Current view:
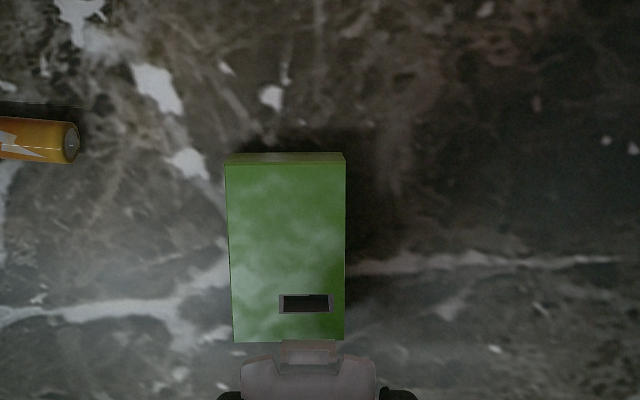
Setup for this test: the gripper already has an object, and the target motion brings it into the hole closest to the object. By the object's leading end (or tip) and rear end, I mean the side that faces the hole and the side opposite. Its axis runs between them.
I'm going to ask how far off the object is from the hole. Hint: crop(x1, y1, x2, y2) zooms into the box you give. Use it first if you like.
crop(250, 260, 390, 400)
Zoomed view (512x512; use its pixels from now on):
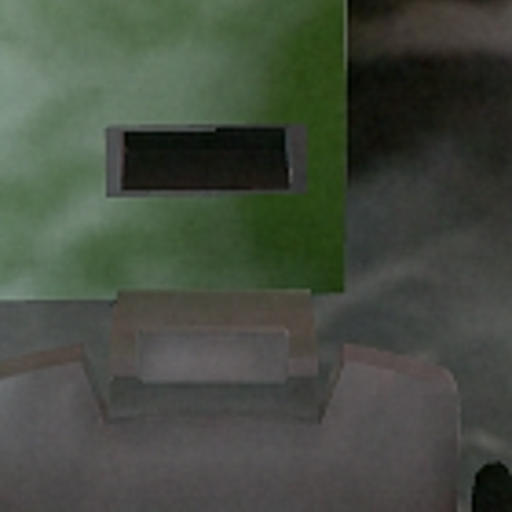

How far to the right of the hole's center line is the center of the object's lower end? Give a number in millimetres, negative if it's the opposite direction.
0

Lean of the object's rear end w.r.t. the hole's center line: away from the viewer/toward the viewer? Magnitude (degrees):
toward, 1 degree

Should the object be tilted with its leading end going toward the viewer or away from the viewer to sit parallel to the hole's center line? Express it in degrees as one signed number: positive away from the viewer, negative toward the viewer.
-1

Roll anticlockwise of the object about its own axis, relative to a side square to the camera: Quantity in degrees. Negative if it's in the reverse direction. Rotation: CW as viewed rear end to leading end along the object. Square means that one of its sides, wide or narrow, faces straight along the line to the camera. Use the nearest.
0

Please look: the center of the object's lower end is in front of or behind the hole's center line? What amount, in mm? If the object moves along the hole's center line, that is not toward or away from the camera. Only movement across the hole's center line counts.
in front, 3 mm

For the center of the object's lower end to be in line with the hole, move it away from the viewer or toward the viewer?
away

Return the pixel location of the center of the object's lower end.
(214, 298)

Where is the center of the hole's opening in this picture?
(205, 160)

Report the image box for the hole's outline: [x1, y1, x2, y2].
[119, 128, 290, 192]

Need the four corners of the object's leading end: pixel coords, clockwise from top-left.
(118, 282), (310, 282), (309, 315), (118, 315)

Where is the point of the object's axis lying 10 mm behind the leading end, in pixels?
(212, 400)

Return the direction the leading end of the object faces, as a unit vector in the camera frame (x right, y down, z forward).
[-0.02, -0.23, 0.97]

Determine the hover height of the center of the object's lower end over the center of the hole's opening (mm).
23 mm

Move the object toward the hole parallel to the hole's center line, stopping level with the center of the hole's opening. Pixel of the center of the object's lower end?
(211, 121)
